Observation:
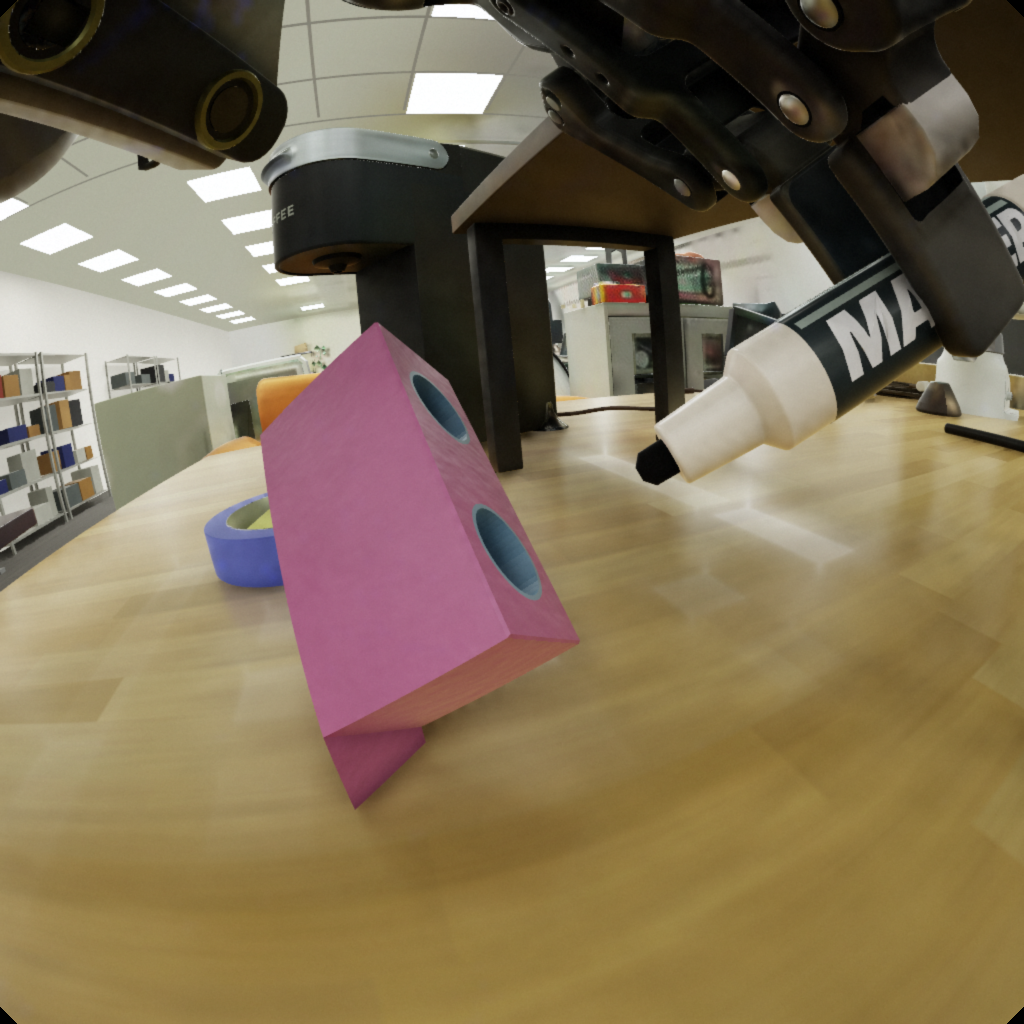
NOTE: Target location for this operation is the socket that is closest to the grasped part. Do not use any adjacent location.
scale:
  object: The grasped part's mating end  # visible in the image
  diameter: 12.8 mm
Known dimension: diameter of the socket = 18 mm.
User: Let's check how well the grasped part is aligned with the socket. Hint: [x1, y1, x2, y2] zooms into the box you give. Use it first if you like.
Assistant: [410, 240, 990, 820]
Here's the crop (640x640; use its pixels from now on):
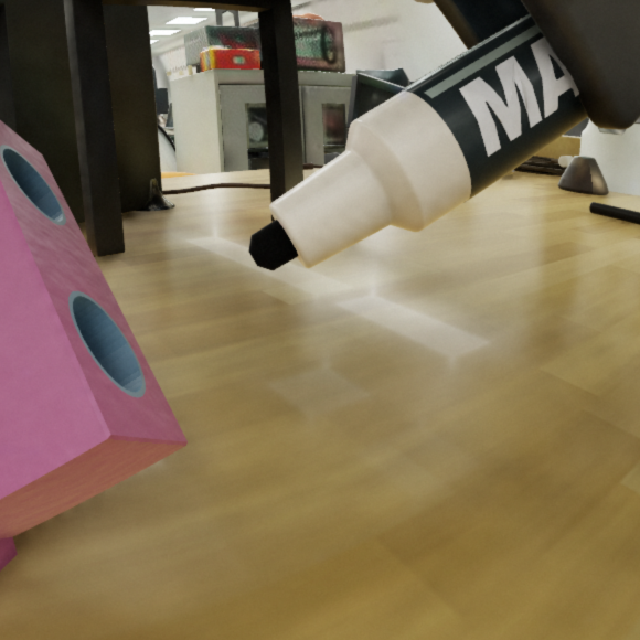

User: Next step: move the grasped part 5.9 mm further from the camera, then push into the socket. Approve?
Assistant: No. Swing the grasped part's tail end 3 degrees toward the top of the picture, pivoting on its leading end. Then make that move, and guide it straight in.
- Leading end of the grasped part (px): (253, 258)
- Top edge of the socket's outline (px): (77, 296)
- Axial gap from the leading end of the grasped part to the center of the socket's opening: 26.2 mm
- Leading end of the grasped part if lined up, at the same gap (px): (247, 249)
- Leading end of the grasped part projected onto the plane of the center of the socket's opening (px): (104, 358)
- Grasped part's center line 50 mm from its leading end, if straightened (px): (510, 76)
